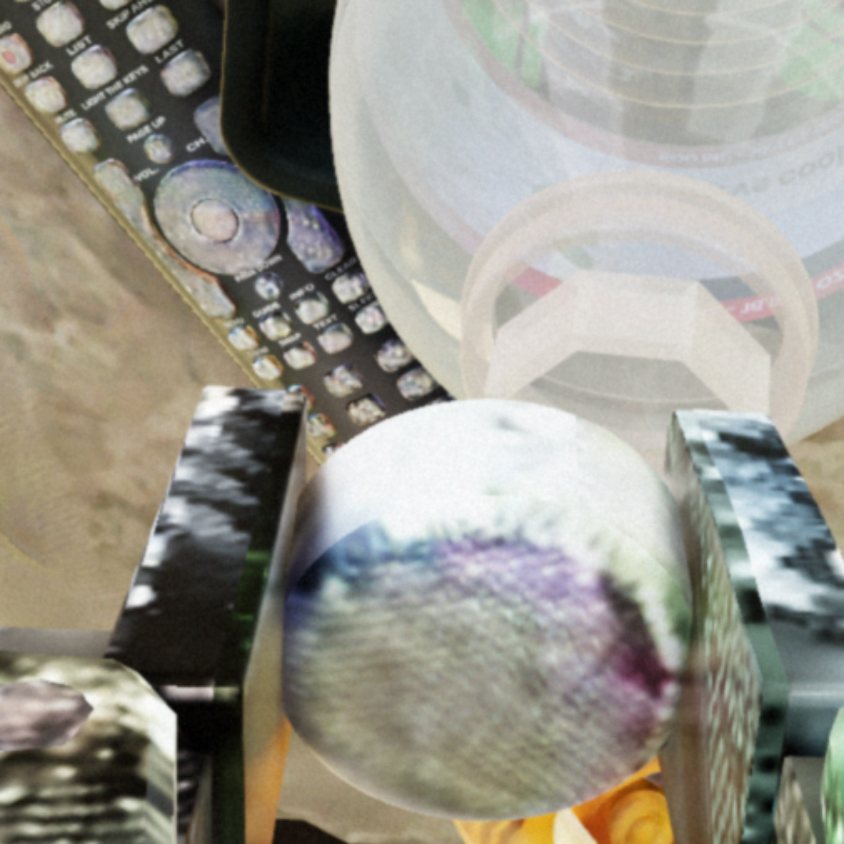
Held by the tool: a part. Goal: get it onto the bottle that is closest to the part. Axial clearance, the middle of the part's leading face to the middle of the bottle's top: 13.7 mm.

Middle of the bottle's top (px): [621, 452]
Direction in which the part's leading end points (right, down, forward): [-0.04, -0.59, 0.81]

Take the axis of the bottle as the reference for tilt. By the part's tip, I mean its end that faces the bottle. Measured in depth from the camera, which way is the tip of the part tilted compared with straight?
Away from the camera

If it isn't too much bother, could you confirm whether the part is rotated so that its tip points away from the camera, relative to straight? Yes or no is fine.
Yes
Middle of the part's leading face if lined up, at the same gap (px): [603, 588]
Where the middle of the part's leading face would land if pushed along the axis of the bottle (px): [515, 439]

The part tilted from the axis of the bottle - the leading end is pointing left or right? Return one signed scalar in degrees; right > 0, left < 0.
-7.4
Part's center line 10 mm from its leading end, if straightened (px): [463, 688]
